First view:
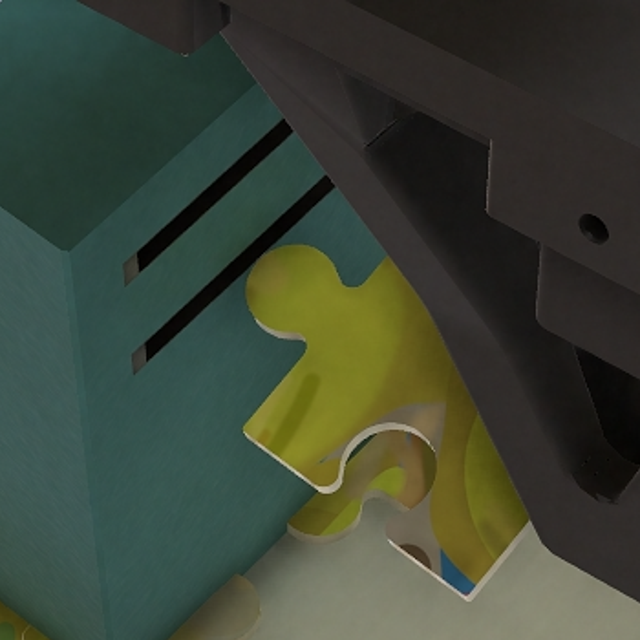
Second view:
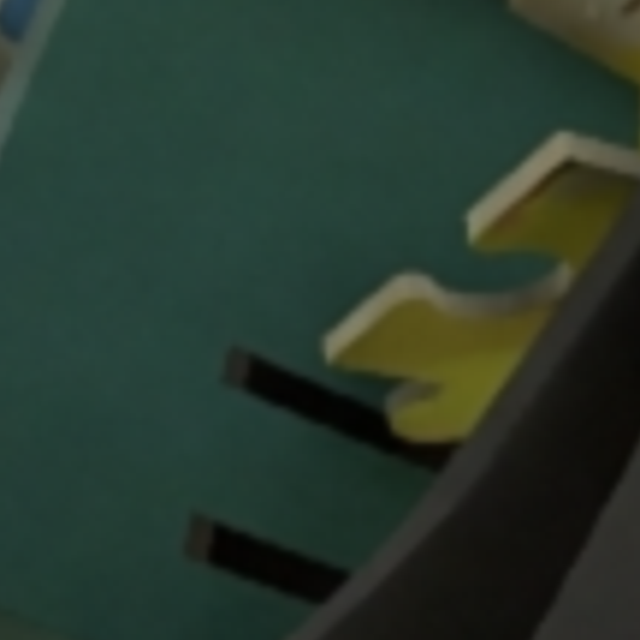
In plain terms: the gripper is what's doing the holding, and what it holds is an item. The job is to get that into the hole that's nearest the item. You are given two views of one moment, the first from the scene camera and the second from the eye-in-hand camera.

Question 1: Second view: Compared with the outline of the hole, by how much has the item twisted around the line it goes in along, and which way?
Anticlockwise, 16°.
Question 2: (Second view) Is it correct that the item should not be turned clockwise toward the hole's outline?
No
